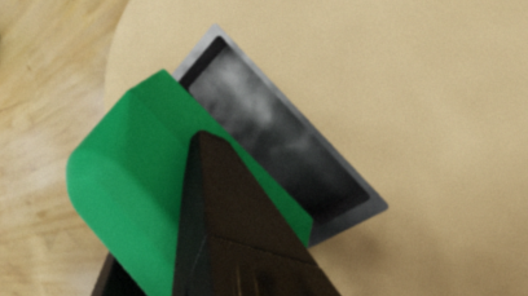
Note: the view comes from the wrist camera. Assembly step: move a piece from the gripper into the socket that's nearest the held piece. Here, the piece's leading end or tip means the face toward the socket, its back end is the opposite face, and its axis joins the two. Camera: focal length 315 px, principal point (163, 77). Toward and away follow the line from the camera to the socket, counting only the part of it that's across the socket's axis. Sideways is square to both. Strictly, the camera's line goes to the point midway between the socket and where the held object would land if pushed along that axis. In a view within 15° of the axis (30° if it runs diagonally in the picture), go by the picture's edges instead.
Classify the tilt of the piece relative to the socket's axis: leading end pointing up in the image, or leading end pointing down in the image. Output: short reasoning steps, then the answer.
Leading end at (205, 163)
30 mm back along its center line: (158, 226)
If it were straight, that would be at (147, 201)
The difference has a component of 27.4 px down in the image
At about 4.01 px/mm, that's 27.4 / 4.01 = 6.8 mm
Its back end leans asin(6.8 / 30) = 13° that way, so its leading end points up in the image
Final answer: up
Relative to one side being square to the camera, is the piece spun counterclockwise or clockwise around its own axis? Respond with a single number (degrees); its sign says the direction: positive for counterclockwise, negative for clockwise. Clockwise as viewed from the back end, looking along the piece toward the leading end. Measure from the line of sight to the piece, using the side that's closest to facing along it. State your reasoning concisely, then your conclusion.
Across its leading end, its midline runs from (140, 95) to (276, 237)
Square to the camera, that would run from (134, 106) to (289, 229)
So it's rolled about 11° clockwise
Final answer: -11
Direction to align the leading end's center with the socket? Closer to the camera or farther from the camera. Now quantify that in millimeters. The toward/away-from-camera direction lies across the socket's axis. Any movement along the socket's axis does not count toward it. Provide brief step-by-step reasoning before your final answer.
Leading end at (205, 163), socket at (250, 136)
Gap along the axis ≈ 10.6 mm
Pushed straight in, it lands at (220, 153)
Its miss has a component of 34.2 px farther from the camera
Scale that way ≈ 2.43 px/mm
Offset = 34.2 / 2.43 = 14.1 mm
Final answer: closer, 14.1 mm
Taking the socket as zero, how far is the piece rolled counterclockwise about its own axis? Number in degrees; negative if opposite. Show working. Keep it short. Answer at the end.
Across its leading end, its midline runs from (140, 95) to (276, 237)
Matched to the socket, that would run from (139, 97) to (278, 236)
So it's rolled about 2° clockwise
Final answer: -2
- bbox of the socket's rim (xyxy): [166, 33, 372, 244]
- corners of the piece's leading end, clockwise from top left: (163, 66), (315, 220), (244, 251), (121, 119)
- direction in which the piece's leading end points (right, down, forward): [0.52, -0.35, 0.78]
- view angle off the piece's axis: 44°
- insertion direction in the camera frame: [0.61, -0.12, 0.78]
